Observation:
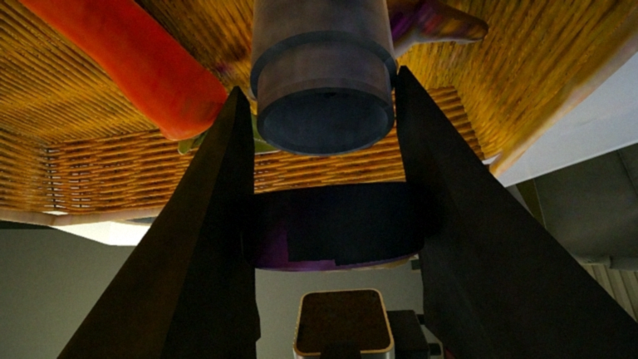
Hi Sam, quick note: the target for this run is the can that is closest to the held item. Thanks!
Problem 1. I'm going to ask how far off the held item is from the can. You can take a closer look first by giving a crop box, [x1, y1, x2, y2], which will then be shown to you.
[190, 50, 450, 310]
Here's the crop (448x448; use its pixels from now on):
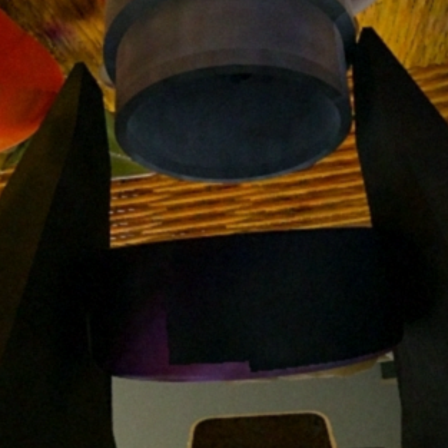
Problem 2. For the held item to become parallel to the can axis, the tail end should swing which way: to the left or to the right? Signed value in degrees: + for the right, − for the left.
-1.9
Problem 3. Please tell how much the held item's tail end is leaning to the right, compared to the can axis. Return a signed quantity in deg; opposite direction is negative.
1.9
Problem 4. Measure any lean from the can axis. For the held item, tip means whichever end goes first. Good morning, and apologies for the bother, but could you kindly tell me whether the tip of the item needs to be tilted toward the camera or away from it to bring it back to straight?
Away
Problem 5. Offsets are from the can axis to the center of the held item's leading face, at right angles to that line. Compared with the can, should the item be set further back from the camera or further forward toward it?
Further forward
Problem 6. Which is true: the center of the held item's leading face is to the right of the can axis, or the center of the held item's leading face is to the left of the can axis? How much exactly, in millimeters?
0 mm
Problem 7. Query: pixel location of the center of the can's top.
[233, 136]
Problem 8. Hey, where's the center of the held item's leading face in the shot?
[236, 244]
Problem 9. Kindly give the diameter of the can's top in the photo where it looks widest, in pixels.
241
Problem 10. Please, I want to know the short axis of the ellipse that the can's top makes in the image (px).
118
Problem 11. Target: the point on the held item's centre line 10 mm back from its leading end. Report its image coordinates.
[242, 305]
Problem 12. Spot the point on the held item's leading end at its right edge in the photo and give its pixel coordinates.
[386, 232]
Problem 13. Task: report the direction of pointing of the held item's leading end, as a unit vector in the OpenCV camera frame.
[-0.08, -0.99, 0.10]
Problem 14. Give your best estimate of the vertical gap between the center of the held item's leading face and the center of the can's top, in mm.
18
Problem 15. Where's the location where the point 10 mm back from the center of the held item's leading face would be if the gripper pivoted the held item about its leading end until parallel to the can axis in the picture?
[239, 304]
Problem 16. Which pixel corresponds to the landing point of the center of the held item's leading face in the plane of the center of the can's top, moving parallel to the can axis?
[232, 146]
